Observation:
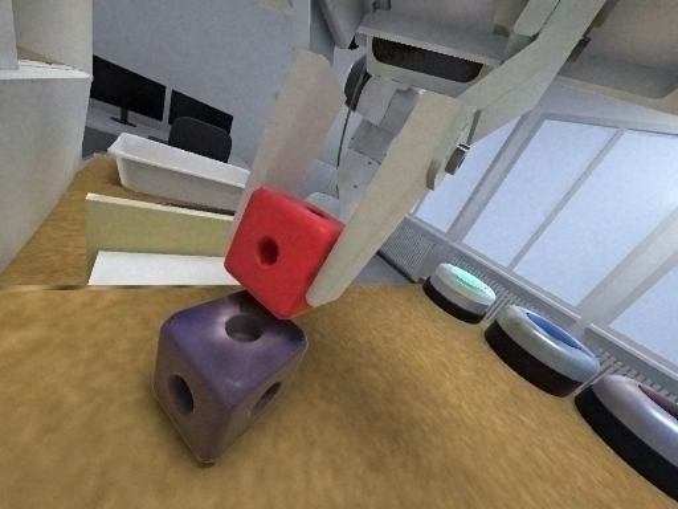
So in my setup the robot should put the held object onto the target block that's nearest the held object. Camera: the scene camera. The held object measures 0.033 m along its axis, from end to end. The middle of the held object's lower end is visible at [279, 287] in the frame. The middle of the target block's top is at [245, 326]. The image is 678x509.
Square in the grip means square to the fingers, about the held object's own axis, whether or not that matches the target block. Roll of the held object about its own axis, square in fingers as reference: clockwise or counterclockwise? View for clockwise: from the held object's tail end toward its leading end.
clockwise

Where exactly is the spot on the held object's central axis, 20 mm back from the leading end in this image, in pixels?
[301, 244]

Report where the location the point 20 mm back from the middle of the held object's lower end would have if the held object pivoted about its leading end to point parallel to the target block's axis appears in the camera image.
[296, 244]

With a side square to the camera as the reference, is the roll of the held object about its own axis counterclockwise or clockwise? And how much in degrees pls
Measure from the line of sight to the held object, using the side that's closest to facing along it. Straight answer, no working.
clockwise, 32 degrees

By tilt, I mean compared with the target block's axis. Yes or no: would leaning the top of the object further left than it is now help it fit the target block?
yes

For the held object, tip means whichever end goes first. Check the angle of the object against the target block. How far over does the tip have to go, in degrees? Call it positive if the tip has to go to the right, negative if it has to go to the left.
+5°

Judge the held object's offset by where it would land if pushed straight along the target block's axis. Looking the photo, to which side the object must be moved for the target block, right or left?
Left

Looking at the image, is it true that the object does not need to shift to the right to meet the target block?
Yes

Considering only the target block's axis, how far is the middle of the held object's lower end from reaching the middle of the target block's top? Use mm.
4.7 mm

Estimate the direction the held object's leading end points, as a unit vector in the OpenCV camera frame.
[-0.47, 0.85, 0.24]

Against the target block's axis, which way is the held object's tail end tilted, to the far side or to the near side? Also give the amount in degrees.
far side, 7 degrees

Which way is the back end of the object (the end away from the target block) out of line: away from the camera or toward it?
Away from the camera

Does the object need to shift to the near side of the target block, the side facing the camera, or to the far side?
near

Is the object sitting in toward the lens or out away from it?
out

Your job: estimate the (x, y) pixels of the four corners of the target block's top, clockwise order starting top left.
[161, 314], [253, 284], [313, 336], [231, 399]
